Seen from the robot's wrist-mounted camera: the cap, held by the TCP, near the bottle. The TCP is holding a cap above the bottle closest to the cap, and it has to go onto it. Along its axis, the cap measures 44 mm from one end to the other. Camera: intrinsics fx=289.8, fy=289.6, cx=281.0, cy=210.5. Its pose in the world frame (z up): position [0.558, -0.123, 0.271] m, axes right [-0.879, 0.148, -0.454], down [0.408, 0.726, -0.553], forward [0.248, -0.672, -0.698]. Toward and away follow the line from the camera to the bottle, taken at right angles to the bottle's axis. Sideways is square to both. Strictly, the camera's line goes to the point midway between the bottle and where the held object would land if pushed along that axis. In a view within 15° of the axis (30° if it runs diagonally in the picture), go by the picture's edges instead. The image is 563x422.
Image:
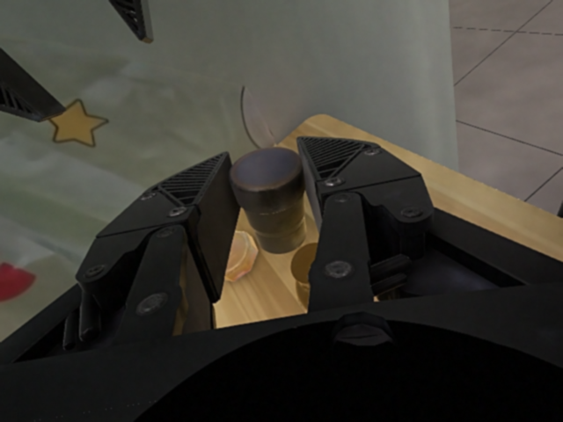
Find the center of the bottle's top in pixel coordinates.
[310, 262]

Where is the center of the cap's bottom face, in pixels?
[281, 234]

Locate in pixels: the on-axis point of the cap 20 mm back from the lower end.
[274, 207]

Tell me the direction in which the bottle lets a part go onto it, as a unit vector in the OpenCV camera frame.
[0.45, 0.55, 0.70]

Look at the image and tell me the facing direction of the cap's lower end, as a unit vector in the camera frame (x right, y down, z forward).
[0.18, 0.72, 0.67]

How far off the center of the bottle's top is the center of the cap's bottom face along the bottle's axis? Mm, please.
20.8 mm

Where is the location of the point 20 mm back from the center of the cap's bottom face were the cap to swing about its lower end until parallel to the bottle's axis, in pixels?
[263, 214]

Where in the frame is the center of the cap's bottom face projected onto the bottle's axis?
[294, 244]

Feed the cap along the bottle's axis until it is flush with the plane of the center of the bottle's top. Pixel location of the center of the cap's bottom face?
[297, 252]

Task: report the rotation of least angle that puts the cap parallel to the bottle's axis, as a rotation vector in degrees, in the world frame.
[-6, 18, 0]

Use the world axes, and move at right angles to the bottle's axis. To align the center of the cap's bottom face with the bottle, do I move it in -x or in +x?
-x

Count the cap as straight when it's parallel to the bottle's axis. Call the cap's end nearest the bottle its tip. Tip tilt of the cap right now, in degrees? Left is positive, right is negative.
+18.7°

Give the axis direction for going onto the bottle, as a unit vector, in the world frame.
[0.00, 0.00, -1.00]

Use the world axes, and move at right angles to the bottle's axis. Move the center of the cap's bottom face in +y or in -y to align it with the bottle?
+y

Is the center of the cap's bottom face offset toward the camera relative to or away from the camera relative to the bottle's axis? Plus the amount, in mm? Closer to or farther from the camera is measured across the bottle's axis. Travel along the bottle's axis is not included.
11.0 mm away

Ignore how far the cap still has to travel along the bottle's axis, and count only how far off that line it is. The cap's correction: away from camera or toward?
Toward the camera.
